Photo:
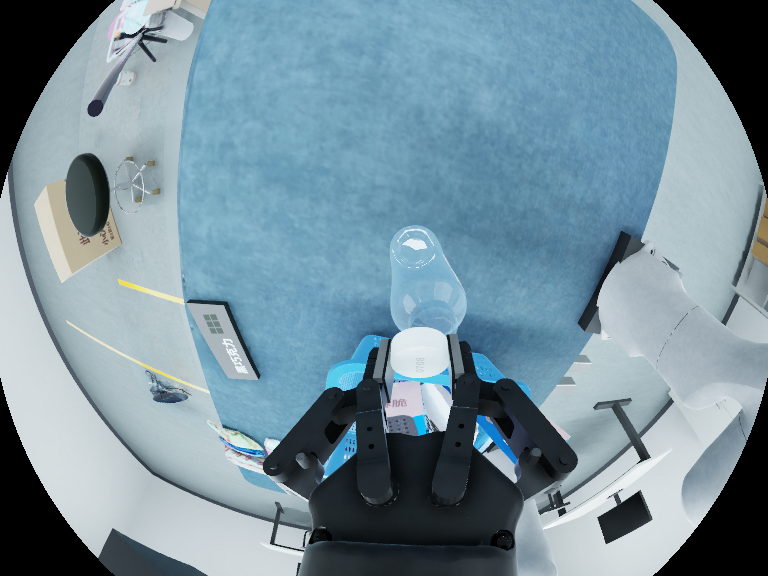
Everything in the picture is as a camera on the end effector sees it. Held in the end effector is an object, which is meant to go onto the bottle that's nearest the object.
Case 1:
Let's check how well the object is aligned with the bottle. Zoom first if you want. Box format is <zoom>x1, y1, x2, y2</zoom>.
<zoom>360, 250, 500, 390</zoom>
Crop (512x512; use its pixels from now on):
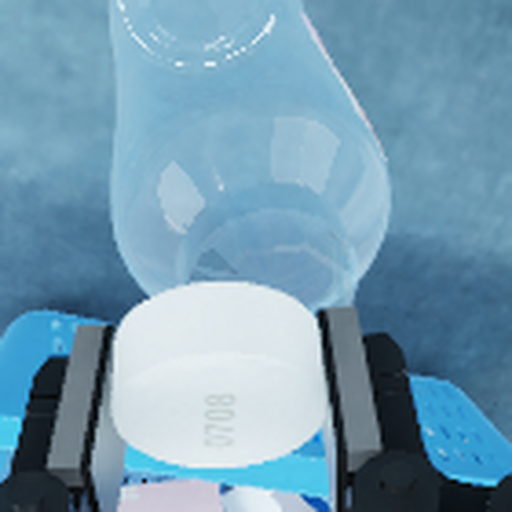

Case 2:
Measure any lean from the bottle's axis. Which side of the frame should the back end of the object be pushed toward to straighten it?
Right

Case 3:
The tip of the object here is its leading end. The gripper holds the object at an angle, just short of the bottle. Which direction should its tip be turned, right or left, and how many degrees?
Left, 6.1 degrees

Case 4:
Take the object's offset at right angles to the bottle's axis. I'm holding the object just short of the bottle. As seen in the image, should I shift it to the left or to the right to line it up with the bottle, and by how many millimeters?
To the right, 11.2 mm

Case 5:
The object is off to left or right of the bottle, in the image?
Left

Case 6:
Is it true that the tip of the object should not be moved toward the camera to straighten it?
Yes

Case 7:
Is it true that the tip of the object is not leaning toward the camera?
No
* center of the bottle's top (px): (276, 310)
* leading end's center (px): (217, 340)
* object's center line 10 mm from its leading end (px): (218, 388)
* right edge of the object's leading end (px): (320, 329)
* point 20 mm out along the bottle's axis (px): (292, 384)
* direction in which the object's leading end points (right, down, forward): [0.06, -0.69, 0.72]
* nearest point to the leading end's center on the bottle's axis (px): (282, 336)
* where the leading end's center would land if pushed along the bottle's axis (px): (214, 314)
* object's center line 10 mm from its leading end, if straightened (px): (223, 378)
